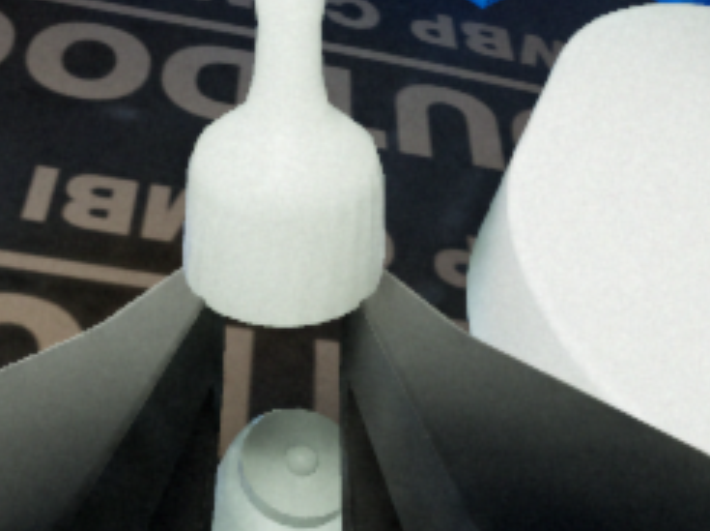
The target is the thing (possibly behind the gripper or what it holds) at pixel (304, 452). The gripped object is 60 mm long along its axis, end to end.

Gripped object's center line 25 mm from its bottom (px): x=289, y=10
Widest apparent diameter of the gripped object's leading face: 200 px
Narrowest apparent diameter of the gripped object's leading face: 116 px
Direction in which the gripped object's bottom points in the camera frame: [-0.04, 0.91, 0.41]
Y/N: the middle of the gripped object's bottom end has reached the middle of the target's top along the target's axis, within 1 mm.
No
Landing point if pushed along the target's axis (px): x=223, y=464
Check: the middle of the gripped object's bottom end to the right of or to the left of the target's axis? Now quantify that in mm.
Left, 8.0 mm
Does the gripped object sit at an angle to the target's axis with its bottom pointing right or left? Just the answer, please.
Right
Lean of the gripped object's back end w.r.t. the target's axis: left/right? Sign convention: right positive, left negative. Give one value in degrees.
-13.5
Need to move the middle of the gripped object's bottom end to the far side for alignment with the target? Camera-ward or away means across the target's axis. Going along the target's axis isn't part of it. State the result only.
Yes
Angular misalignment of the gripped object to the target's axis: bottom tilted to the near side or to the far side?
Near side
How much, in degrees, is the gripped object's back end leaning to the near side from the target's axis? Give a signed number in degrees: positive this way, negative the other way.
-9.9
